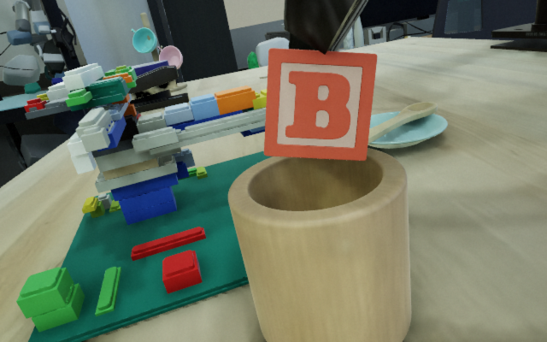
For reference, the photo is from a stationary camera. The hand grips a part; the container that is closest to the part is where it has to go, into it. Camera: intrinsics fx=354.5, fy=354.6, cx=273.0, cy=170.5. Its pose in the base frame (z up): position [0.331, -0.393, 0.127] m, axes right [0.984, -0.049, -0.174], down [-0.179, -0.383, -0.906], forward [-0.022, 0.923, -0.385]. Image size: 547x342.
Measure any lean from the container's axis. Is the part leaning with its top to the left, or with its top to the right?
Top to the right
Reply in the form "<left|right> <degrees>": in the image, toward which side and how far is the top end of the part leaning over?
right 12
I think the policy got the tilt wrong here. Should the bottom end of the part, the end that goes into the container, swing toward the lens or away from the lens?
away
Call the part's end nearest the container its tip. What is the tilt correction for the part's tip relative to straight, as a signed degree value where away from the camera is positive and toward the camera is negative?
+12°
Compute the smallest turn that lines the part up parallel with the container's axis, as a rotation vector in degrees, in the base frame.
[10, -13, 0]
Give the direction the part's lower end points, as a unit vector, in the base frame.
[-0.23, -0.18, -0.96]
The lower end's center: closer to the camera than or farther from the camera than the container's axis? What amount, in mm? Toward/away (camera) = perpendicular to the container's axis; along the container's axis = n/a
0.1 mm closer
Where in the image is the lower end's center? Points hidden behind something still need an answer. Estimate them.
(309, 150)
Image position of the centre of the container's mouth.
(313, 175)
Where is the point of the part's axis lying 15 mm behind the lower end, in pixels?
(313, 103)
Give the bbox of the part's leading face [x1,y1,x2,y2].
[263, 142, 366, 161]
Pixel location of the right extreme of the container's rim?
(381, 166)
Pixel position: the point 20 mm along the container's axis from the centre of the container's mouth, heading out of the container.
(304, 117)
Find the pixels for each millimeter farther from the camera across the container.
1.2
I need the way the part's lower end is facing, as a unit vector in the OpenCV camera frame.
[-0.05, 0.98, 0.21]
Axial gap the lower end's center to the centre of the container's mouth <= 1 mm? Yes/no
No
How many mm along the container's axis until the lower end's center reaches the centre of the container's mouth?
9.1 mm
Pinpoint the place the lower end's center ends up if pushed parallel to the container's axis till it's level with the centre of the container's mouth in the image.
(313, 175)
